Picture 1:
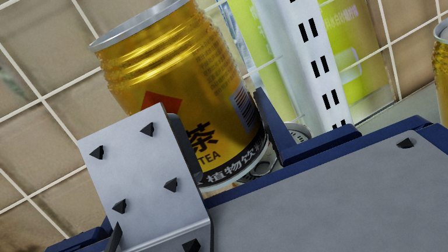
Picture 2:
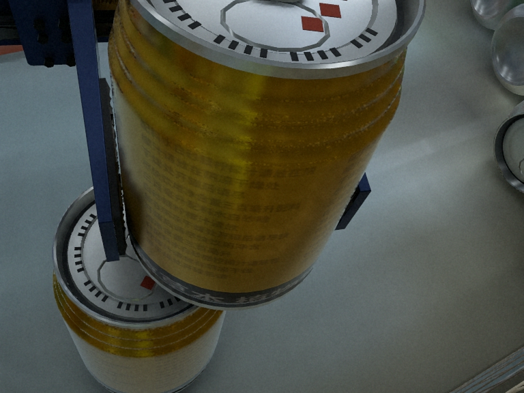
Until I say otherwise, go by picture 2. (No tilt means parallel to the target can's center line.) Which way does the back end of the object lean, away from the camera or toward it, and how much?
Away from the camera, 2 degrees.
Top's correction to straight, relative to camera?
2° toward the camera.
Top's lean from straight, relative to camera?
2° away from the camera.
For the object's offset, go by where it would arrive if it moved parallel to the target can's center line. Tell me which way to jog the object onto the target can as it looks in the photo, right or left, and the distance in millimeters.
Left, 27.1 millimeters
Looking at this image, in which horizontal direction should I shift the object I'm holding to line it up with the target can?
To the left.
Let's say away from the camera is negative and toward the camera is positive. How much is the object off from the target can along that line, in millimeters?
-5.0 mm
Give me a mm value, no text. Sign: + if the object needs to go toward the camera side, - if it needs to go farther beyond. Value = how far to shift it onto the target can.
5.0
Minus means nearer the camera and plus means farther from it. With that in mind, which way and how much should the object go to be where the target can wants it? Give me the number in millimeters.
-5.0 mm
